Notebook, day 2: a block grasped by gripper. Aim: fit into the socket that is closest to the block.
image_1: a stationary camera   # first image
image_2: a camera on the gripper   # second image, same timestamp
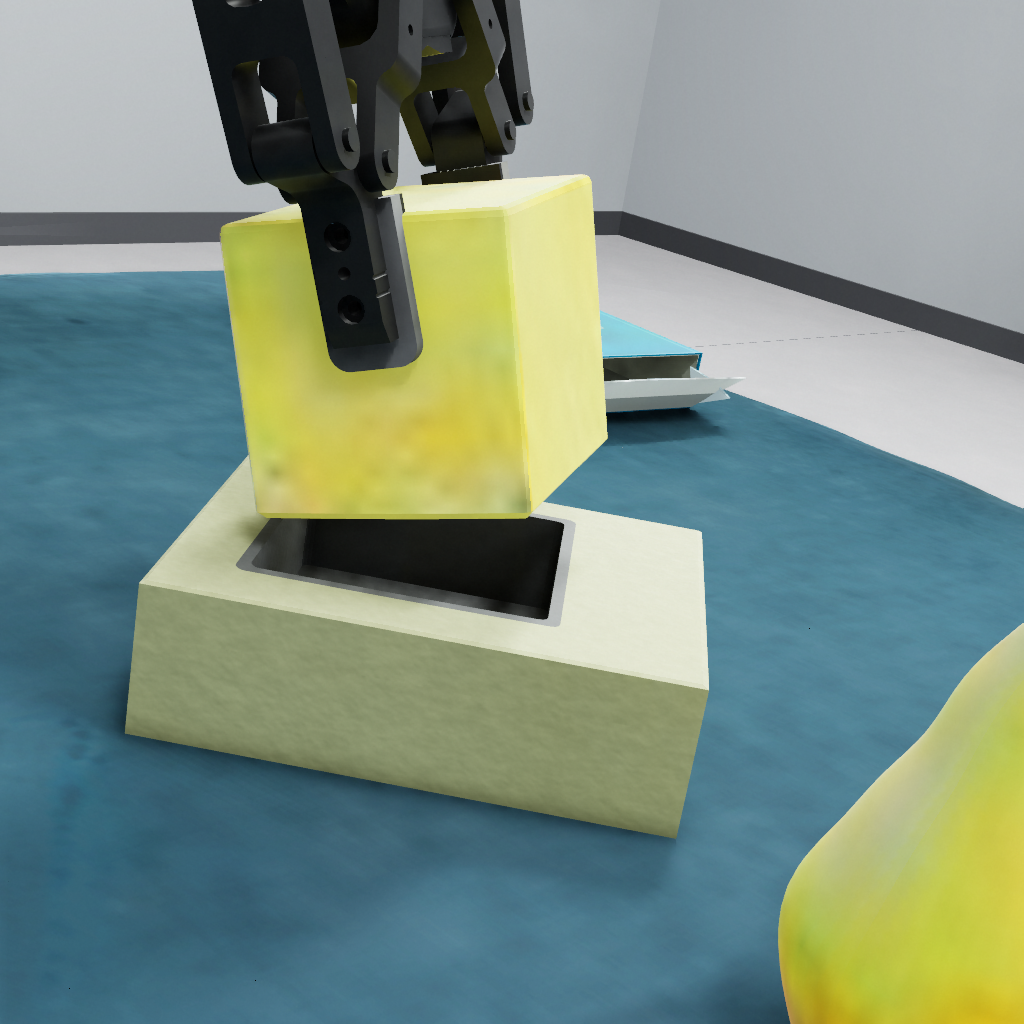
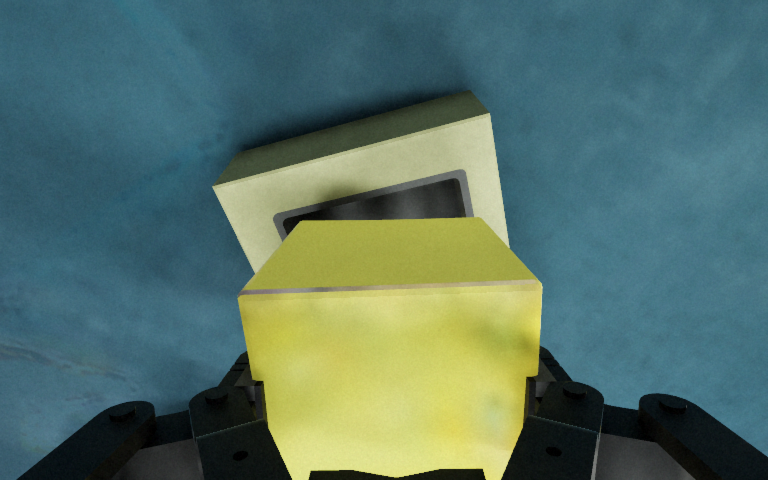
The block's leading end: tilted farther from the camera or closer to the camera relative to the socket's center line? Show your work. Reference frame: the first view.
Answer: If it were straight, the block would be seen about 72° from end-on
It's seen about 75° from end-on
Its back end leans 75 - 72 = 3° farther from the camera, so its leading end points closer to the camera
So: closer

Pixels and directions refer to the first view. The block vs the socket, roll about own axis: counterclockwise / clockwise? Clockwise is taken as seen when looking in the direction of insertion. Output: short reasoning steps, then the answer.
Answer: Across its leading end, its midline runs from (316, 481) to (572, 479)
Matched to the socket, that would run from (307, 489) to (577, 471)
So it's rolled about 13° clockwise
So: clockwise

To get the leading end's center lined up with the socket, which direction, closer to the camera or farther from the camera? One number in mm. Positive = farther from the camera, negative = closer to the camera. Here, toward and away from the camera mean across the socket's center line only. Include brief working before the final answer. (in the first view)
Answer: The first view: leading end at (440, 480), socket at (419, 542)
The second view: leading end at (392, 302), socket at (390, 270)
Let g be the gap along the axis, d the offset away from the first view's camera, and s the offset to the right in the first view
s ≈ 2.9 mm
In the first view it looks 16.4 mm out along the axis: 0.94 g + 0.35 d = 16.4
In the second view it looks -0.1 mm across the axis (right is positive): 0.96 d + 0.28 s = -0.1
Solving: g = 17.8 mm, d = -1.0 mm
So: +1.0

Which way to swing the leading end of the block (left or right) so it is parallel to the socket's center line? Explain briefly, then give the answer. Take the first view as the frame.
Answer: Leading end at (440, 480)
50 mm back along its center line: (419, 284)
If it were straight, that would be at (470, 287)
The difference has a component of 51.4 px left
At about 4.1 px/mm, that's 51.4 / 4.1 = 12.5 mm
Its back end leans asin(12.5 / 50) = 14° that way, so its leading end points right
So: left
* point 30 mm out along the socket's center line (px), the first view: (436, 432)
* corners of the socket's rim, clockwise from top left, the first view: (311, 475), (566, 522), (547, 621), (249, 566)
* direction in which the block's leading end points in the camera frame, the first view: [0.09, 0.96, 0.27]
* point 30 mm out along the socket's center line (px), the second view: (393, 315)
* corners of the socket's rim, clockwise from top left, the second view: (280, 219), (458, 175), (485, 315), (335, 347)
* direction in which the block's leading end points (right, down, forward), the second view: [0.01, -0.27, 0.96]
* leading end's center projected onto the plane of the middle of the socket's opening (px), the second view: (390, 276)
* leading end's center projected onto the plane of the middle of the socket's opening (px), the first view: (430, 545)

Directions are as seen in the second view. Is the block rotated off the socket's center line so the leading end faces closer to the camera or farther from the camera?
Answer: farther

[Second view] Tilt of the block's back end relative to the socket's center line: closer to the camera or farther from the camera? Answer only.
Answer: closer
